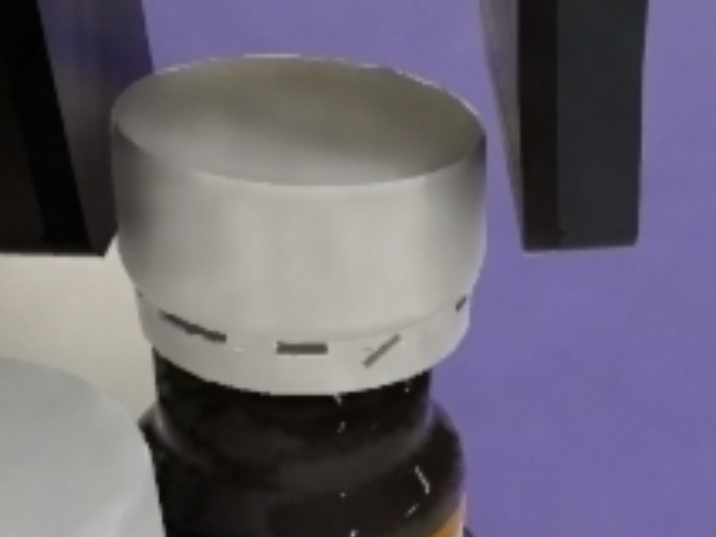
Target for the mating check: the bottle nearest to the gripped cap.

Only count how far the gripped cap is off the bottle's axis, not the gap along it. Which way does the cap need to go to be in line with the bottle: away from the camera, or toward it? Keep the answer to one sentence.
It needs to go away from the camera.
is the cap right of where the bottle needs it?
yes
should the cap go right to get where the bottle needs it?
no
